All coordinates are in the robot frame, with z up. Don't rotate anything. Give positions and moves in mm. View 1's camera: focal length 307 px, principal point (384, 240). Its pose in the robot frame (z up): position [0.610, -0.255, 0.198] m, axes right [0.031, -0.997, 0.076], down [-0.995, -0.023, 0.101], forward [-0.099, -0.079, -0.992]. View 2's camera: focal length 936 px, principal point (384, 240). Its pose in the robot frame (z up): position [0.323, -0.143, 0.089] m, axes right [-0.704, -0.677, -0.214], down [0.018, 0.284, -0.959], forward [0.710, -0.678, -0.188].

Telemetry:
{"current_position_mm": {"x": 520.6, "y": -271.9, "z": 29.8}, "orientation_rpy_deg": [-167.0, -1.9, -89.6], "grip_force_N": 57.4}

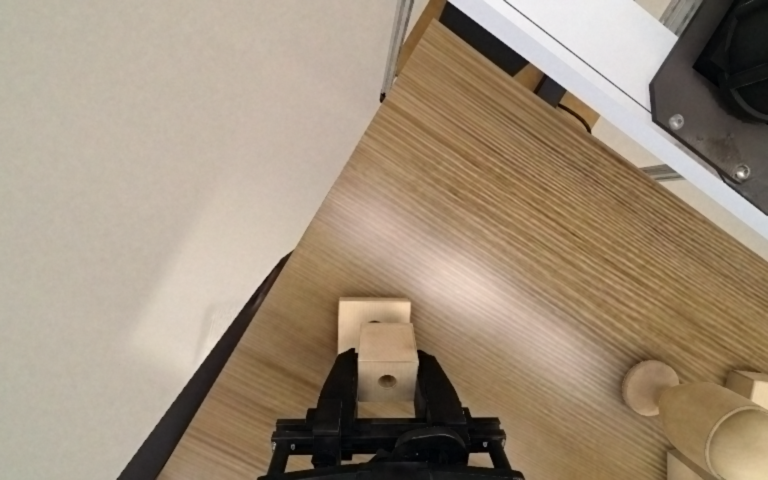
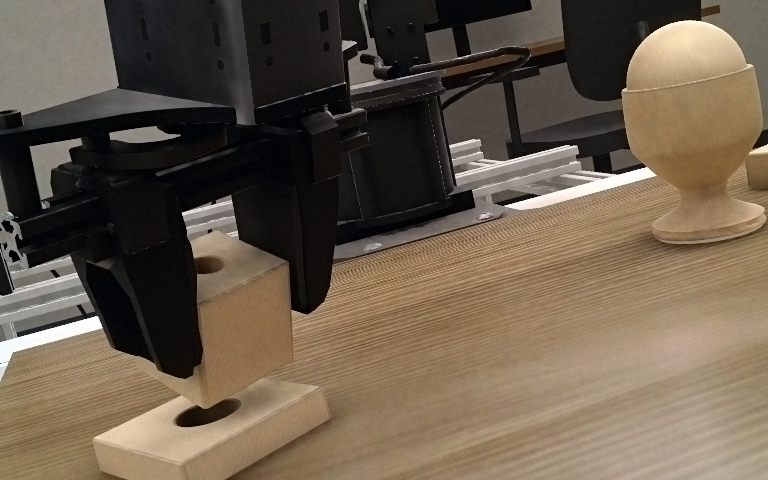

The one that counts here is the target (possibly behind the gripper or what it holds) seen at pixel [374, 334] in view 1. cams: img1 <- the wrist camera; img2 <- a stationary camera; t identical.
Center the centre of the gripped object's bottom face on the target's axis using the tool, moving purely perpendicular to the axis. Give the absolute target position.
{"x": 520.4, "y": -265.4, "z": 29.8}

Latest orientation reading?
[-167.0, -1.9, -89.6]
